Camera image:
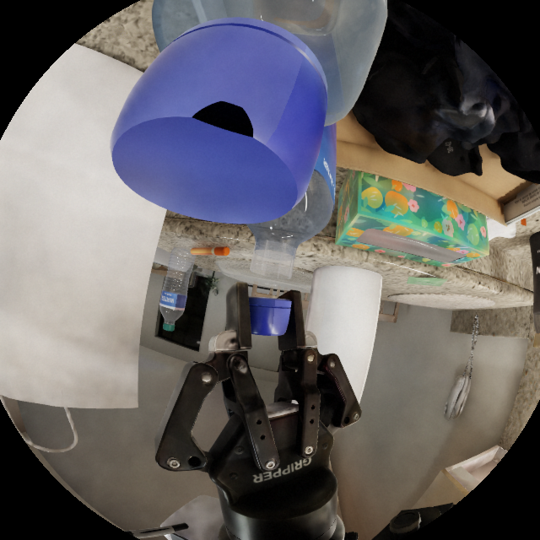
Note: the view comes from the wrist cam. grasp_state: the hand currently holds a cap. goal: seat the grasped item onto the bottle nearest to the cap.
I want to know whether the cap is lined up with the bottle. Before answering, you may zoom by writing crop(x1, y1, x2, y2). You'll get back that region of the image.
crop(220, 240, 320, 340)
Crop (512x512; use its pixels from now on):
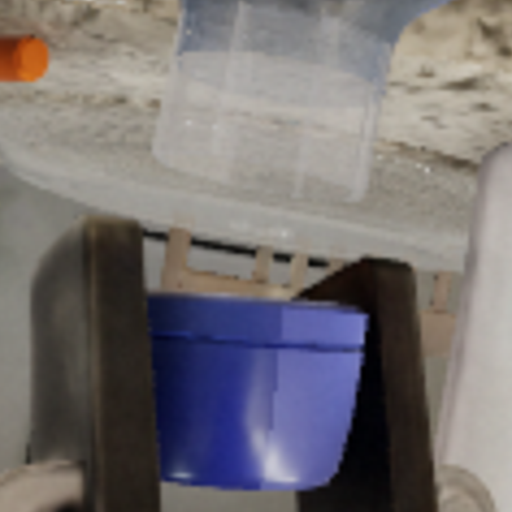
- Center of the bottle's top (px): (259, 177)
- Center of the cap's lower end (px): (236, 299)
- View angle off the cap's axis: 88°
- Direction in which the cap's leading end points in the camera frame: [0.07, -0.98, 0.17]
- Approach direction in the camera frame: [0.19, -0.97, 0.15]
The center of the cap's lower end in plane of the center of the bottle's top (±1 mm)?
No
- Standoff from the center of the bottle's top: 14.2 mm
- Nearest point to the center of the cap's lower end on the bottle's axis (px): (236, 297)
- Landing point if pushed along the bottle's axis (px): (258, 185)
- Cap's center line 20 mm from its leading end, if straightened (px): (205, 458)
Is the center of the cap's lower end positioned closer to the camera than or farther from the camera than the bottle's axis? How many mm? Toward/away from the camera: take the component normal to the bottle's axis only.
Can't tell exactly from this view: probably between 4.0 mm farther and 20.0 mm farther. A closer look or another angle would help.
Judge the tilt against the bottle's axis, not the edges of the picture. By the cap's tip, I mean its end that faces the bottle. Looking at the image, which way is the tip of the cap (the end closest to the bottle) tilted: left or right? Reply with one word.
left
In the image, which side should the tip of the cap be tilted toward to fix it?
Right
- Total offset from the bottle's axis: 7.7 mm
